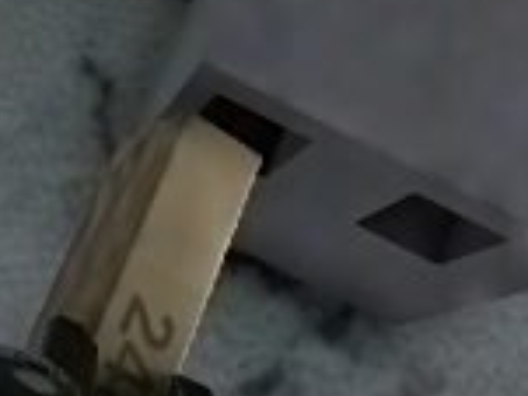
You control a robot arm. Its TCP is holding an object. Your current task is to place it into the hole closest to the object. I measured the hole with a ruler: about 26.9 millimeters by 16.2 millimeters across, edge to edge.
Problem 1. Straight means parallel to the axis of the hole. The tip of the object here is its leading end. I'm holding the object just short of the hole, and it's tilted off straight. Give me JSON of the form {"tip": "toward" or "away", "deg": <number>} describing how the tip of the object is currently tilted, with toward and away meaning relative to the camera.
{"tip": "away", "deg": 6}
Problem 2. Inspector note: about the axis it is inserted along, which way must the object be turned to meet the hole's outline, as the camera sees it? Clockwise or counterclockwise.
counterclockwise
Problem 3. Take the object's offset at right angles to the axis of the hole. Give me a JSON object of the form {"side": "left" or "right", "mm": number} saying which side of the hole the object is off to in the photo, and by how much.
{"side": "left", "mm": 7.2}
